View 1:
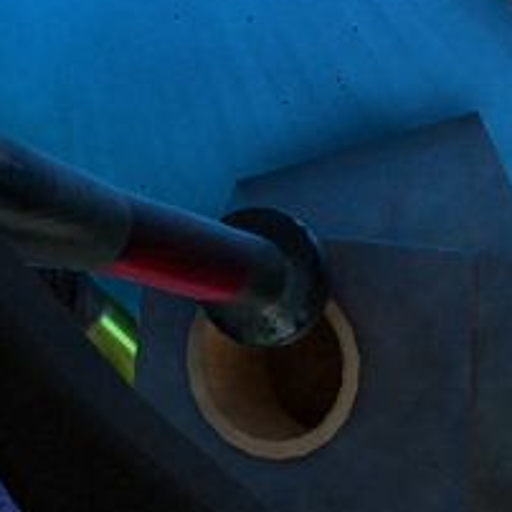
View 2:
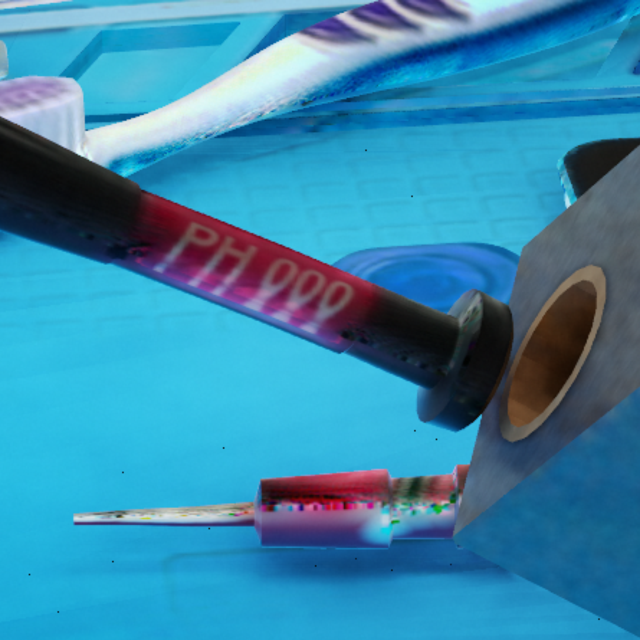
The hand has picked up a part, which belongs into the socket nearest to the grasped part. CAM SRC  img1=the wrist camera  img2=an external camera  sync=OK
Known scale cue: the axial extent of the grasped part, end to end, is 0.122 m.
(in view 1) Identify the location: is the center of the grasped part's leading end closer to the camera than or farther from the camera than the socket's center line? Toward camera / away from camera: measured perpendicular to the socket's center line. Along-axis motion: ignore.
Closer
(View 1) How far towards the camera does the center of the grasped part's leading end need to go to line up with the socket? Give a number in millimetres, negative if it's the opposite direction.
-1.3
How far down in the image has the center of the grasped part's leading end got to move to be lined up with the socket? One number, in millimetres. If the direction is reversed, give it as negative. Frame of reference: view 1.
+8.5
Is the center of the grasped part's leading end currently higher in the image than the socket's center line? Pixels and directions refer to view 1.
Yes
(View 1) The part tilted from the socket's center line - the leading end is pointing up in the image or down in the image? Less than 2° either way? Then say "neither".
Down
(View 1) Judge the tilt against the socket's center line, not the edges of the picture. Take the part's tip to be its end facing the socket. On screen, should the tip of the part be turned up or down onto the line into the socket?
up
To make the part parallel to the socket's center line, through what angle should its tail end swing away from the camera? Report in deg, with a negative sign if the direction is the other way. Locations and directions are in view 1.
-3
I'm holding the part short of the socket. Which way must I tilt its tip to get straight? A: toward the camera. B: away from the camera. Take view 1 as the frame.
B
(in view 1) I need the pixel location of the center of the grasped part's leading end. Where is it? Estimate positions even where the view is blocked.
(272, 279)
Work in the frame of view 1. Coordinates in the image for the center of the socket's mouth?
(270, 360)
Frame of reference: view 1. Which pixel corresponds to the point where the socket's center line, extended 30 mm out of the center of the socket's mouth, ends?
(161, 358)
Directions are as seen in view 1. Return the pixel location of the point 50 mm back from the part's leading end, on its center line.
(44, 214)
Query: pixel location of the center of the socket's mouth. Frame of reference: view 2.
(551, 353)
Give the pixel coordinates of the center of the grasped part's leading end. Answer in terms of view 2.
(485, 370)
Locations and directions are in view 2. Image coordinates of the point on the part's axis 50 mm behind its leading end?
(47, 189)
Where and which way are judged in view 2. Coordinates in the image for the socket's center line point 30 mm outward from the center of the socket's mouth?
(301, 220)
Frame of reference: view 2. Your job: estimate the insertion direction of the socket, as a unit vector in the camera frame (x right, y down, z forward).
[0.84, 0.44, 0.32]
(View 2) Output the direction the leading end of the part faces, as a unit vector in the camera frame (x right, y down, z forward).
[0.88, 0.36, 0.30]
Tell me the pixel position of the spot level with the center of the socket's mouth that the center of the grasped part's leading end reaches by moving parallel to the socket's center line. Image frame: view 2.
(509, 383)
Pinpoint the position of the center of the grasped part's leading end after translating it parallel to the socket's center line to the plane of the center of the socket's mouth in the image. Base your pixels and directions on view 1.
(282, 280)
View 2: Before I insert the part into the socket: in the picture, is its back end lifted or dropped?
Dropped
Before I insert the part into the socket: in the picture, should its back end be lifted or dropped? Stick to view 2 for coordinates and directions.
Lifted
